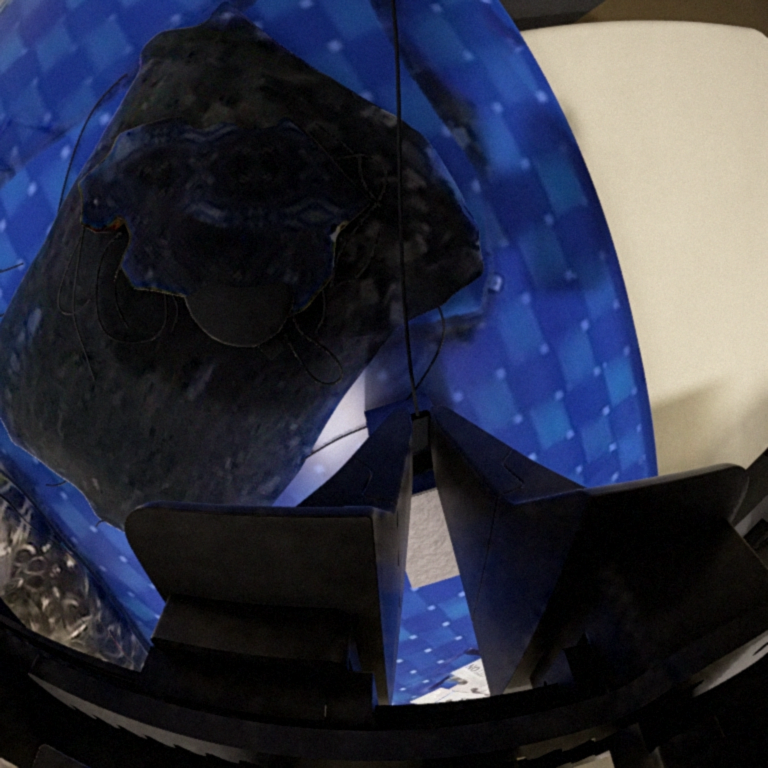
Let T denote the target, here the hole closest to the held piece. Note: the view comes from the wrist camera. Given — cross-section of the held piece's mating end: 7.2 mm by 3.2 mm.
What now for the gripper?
Swing the held piece's tail end 13 degrees to the left and 4 degrees further from the camera, pivoting on its leading end. Twist it 18 degrees clockwise, as seen from its tail end. Then slide it straight in.

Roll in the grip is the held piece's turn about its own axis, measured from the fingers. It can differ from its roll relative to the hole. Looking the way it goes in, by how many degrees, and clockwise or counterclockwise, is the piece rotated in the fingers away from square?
It's rotated 25° counterclockwise away from square.

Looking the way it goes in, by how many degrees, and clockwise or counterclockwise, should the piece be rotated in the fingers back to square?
It should be rotated 25° clockwise back to square.

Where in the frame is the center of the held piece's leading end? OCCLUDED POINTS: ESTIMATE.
(420, 447)

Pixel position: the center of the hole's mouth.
(423, 461)

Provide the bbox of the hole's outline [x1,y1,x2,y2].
[401, 447, 447, 474]

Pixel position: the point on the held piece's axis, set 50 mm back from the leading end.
(420, 269)

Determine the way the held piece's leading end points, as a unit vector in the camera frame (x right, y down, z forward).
[0.04, 0.90, 0.43]

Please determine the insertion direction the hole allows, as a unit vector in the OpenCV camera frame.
[0.26, 0.89, 0.37]

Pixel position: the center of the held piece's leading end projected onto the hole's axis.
(420, 448)

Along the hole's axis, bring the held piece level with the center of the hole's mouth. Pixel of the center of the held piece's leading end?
(423, 460)
